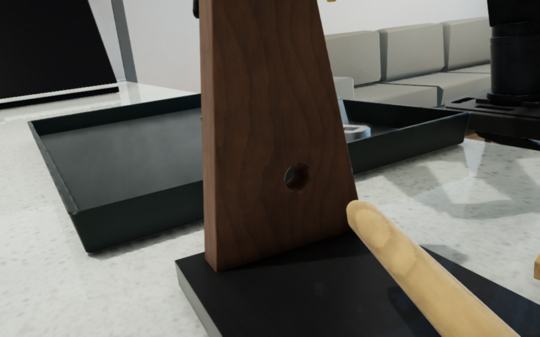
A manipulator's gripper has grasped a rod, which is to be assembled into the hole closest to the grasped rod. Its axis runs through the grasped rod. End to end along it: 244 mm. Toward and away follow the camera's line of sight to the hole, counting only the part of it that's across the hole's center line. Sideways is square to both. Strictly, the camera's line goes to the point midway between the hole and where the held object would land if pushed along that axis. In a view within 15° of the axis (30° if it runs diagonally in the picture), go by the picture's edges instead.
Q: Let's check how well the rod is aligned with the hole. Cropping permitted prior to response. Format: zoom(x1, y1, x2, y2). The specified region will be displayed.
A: zoom(250, 40, 490, 280)
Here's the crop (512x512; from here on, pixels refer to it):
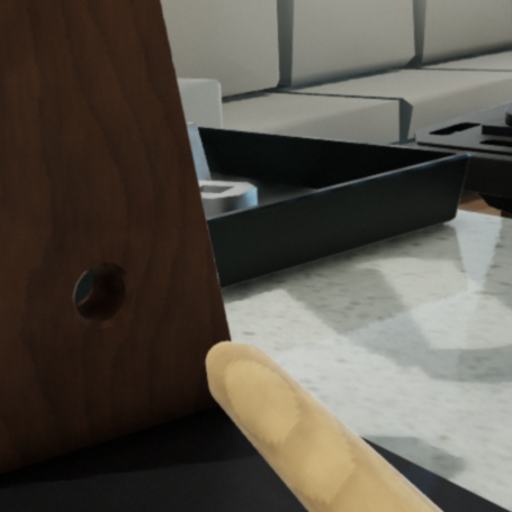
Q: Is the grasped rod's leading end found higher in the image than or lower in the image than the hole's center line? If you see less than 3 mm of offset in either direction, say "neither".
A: neither
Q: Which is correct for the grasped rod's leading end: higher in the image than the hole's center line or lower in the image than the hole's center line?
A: Lower
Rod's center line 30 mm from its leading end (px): (327, 466)
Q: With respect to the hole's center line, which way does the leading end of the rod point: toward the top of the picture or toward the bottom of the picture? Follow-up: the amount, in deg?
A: Up, 9°
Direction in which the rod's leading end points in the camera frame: [-0.13, -0.24, 0.96]
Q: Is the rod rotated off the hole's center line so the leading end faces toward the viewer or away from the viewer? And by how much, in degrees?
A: Away, 15°
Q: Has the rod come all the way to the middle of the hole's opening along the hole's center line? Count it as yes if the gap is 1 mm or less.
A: No
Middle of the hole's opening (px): (102, 295)
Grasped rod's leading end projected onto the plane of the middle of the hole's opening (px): (98, 298)
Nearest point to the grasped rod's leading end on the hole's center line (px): (230, 357)
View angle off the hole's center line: 32°
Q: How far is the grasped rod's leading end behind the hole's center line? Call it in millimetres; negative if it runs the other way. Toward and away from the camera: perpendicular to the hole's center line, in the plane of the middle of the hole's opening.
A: -0.5
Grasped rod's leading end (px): (225, 360)
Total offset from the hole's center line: 0.8 mm
